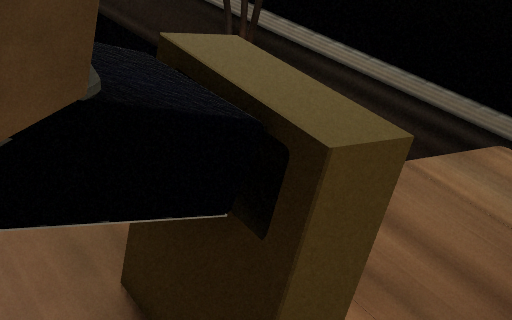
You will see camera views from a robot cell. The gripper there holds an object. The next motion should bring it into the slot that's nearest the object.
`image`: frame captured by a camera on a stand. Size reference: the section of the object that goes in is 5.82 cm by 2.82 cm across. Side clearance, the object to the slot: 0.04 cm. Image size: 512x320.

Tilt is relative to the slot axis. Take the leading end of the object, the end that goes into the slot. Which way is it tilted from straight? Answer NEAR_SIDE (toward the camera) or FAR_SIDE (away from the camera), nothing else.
FAR_SIDE

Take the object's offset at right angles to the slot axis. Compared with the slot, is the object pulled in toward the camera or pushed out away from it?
Pushed out

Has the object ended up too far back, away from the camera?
Yes

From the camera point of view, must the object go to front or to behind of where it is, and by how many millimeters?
To front, 6 mm

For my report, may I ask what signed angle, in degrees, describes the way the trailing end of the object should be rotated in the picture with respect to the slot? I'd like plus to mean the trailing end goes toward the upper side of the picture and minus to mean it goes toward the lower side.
-7.7°

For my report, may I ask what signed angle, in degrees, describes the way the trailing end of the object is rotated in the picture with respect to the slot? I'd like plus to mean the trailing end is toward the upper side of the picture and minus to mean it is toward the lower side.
+7.7°

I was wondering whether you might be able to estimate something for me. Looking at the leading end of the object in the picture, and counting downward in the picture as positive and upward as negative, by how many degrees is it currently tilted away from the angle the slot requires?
+7.7°

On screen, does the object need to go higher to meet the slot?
No

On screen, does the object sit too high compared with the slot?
Yes
